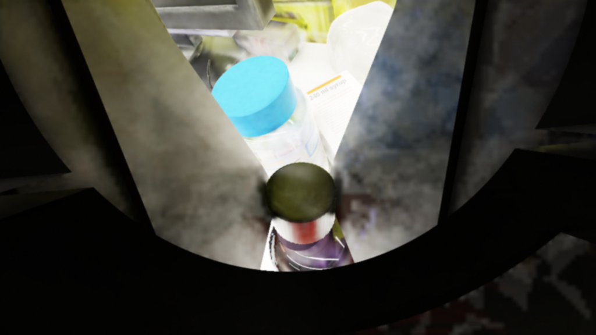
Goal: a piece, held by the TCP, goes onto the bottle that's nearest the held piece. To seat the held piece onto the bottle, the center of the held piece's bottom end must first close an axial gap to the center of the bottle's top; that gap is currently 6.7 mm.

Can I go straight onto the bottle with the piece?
No. Swing the piece's rear end 12° left and 8° down in the image, pivoting on its leading end. Move the piece 3.4 mm left and 2.9 mm down in the image. Then guide it straight on.

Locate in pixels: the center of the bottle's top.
x=299, y=225

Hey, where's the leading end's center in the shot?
x=303, y=213

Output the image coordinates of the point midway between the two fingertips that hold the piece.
x=298, y=187

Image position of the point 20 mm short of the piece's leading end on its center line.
x=300, y=188

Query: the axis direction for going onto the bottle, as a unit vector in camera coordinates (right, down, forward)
[0.27, 0.48, 0.84]

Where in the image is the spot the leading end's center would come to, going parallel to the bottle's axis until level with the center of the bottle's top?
x=306, y=218

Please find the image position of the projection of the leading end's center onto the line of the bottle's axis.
x=295, y=221

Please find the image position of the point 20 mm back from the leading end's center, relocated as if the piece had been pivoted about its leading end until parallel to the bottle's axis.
x=289, y=196
